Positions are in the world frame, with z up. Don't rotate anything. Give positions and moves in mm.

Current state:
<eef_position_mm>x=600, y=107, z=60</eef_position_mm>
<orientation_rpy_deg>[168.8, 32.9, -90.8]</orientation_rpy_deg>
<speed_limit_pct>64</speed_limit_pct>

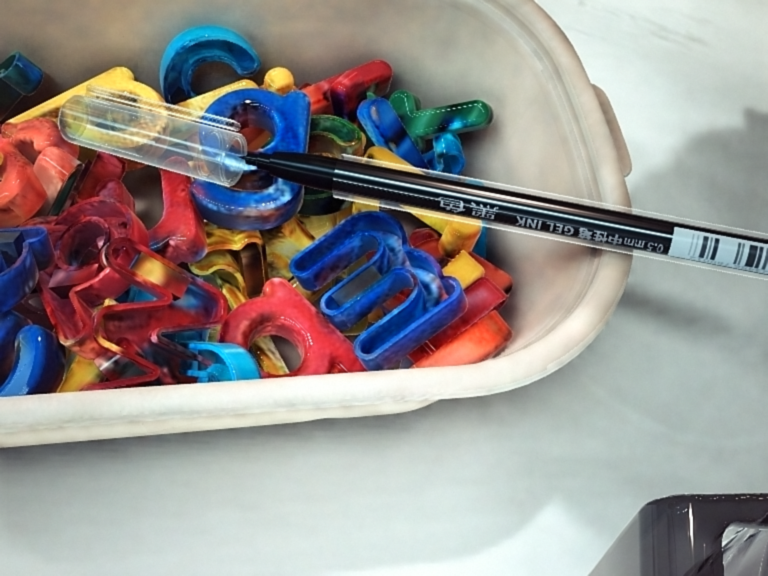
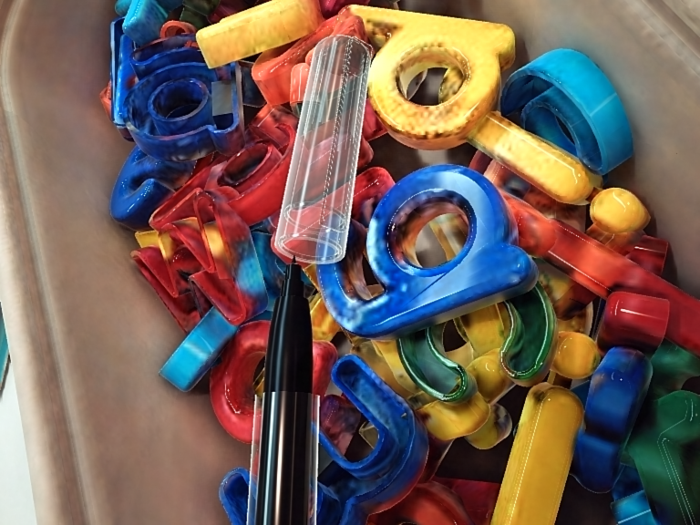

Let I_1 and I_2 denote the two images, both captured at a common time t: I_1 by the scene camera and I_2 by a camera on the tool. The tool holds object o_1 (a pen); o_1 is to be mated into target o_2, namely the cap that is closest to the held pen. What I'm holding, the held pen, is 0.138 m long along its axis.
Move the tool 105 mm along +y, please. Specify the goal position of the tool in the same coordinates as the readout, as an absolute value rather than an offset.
x=600, y=212, z=60
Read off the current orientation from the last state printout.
[168.8, 32.9, -90.8]
